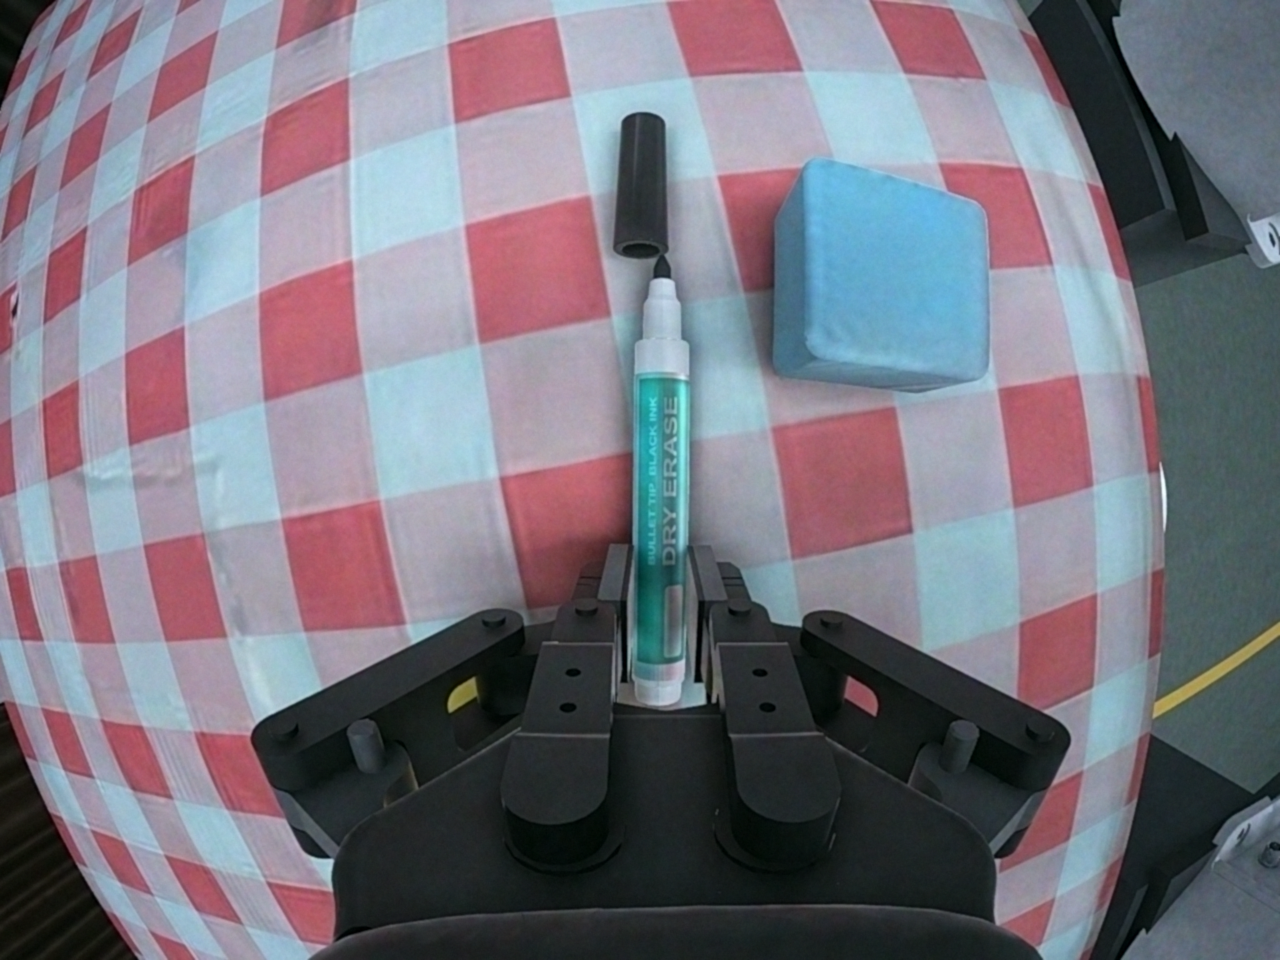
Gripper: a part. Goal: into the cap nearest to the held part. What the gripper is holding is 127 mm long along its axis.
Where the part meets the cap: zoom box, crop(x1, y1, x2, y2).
crop(600, 220, 730, 350)
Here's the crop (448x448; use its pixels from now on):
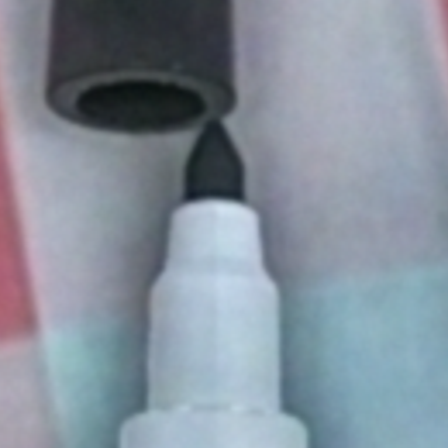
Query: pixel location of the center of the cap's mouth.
[141, 103]
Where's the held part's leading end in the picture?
[214, 120]
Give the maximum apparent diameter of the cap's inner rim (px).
131
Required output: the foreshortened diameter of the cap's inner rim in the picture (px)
45
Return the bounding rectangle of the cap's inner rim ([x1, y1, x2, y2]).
[75, 80, 206, 125]
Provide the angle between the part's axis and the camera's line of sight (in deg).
69
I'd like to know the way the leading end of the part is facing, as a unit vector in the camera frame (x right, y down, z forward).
[0.01, -1.00, -0.03]
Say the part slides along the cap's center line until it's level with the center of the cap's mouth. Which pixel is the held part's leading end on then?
[214, 105]
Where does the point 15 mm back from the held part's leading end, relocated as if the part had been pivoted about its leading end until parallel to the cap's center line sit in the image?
[212, 291]
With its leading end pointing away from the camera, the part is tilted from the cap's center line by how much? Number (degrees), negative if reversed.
1
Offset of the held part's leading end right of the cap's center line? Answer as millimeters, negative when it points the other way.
6
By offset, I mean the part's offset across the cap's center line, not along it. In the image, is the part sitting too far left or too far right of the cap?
Right
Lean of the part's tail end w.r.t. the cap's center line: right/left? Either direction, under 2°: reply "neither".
neither
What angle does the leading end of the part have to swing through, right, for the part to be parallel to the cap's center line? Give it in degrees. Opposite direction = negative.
1
